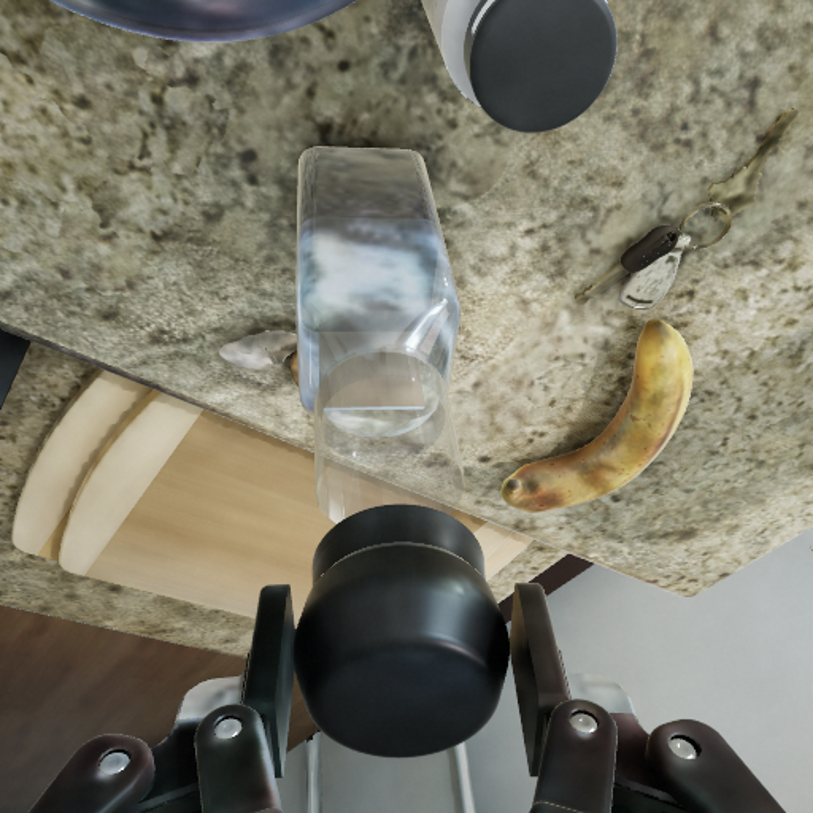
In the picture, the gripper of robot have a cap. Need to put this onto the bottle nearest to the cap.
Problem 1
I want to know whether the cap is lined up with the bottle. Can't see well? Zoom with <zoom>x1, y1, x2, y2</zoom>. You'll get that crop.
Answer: <zoom>210, 373, 650, 813</zoom>
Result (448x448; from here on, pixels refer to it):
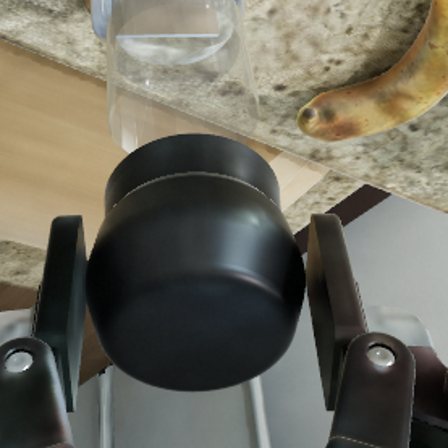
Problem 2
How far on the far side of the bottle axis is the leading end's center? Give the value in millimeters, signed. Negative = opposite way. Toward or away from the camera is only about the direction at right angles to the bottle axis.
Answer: 5.4
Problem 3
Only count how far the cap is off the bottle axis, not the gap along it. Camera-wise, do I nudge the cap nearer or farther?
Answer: nearer
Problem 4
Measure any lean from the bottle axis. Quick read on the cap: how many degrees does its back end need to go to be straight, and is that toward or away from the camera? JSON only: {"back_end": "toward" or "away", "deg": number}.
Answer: {"back_end": "away", "deg": 13}
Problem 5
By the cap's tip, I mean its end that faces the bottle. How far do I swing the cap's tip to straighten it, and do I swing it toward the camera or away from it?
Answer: 13°, toward the camera
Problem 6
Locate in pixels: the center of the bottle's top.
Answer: x=184, y=124
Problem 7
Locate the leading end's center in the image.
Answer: x=192, y=200
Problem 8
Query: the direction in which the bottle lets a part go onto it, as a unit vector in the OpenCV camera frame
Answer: [-0.10, -0.70, 0.71]
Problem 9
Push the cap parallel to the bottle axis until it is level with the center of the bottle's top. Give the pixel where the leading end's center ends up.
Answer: x=185, y=135
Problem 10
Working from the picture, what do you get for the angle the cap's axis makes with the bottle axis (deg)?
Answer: 13
